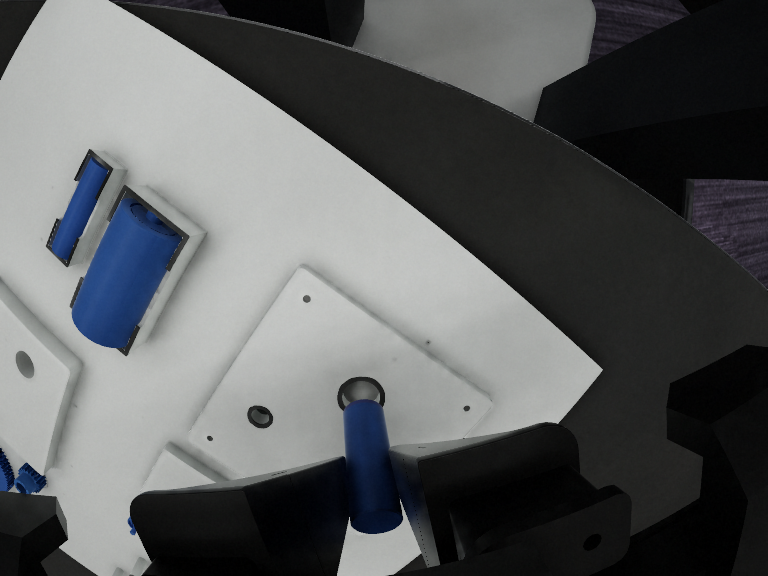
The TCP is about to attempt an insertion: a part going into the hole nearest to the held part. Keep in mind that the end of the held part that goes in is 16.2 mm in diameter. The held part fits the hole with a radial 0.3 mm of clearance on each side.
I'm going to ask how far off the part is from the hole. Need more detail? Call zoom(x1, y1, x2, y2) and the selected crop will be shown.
zoom(200, 286, 490, 576)
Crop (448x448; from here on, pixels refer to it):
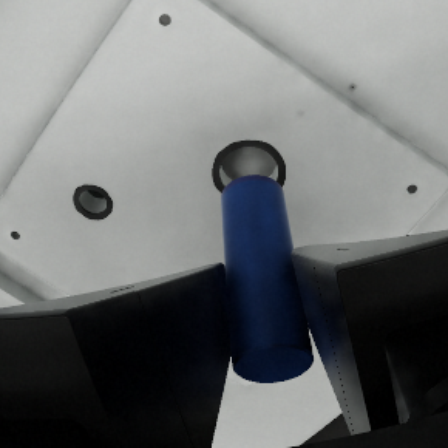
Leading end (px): (252, 196)
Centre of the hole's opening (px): (249, 172)
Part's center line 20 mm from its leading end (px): (259, 256)
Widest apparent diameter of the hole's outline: 58 px
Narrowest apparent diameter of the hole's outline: 50 px
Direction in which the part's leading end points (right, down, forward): [-0.12, -0.45, 0.89]
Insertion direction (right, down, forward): [-0.07, -0.22, 0.97]
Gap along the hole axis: 24.1 mm
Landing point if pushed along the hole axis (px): (250, 154)
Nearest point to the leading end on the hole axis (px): (250, 216)

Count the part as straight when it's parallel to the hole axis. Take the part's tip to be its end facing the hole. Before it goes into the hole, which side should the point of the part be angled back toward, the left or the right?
It should be angled back toward the right.

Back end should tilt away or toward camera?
toward

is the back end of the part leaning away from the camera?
yes

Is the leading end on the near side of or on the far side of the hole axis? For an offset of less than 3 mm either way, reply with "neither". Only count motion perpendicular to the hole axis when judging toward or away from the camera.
Near side
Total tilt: 14°
